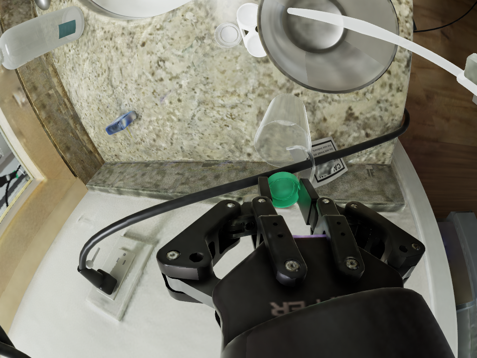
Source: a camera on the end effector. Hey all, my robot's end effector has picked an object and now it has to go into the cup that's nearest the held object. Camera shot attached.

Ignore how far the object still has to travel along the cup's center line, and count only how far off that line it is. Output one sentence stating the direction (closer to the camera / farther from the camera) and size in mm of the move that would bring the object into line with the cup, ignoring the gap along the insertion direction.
Move it 16.3 mm closer to the camera.
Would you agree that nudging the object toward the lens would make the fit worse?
No
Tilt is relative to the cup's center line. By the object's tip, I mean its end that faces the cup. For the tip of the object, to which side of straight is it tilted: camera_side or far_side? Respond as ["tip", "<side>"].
["tip", "far_side"]
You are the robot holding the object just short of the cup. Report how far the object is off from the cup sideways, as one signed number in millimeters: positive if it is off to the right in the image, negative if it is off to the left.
+4.4 mm
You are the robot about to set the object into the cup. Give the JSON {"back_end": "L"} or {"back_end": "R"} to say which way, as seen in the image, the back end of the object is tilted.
{"back_end": "R"}
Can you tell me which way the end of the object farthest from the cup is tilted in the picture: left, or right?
Right
